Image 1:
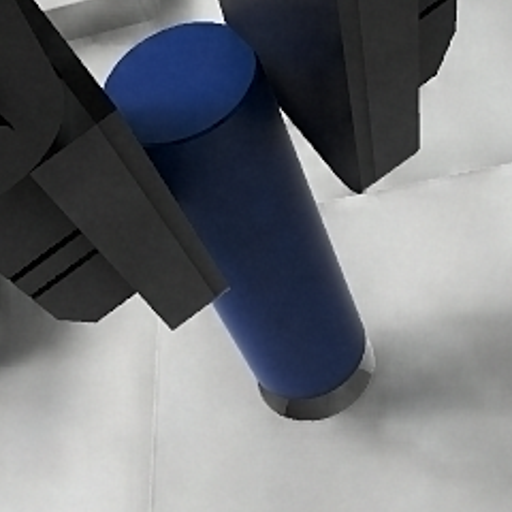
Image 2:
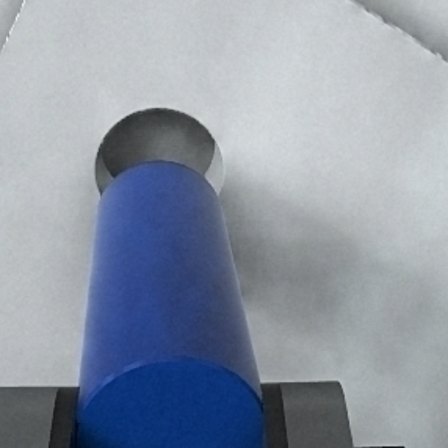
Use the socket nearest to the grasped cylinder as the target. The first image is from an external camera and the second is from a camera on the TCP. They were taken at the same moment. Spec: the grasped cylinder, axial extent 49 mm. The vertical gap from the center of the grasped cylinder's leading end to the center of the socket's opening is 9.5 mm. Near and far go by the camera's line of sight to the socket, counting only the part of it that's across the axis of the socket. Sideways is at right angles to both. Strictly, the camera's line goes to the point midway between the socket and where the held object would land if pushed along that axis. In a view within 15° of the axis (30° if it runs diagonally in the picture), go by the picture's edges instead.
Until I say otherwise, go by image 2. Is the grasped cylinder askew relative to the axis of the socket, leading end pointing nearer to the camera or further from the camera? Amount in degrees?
1° nearer
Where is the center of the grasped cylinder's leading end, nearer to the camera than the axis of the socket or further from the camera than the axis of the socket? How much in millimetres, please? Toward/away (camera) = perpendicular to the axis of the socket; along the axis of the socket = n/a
3.2 mm further
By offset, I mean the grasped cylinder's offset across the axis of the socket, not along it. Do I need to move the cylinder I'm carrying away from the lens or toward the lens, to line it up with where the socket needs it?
I need to move it toward the lens.
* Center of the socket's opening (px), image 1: (314, 368)
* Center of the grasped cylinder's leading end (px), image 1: (308, 349)
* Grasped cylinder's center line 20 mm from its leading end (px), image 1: (265, 261)
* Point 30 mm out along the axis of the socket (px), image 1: (252, 240)
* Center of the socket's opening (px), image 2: (159, 172)
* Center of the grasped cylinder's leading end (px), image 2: (159, 220)
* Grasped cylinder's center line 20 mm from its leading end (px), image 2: (163, 288)
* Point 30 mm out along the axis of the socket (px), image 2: (166, 261)
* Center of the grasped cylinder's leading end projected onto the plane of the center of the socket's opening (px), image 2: (158, 195)
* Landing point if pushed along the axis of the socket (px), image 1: (325, 384)
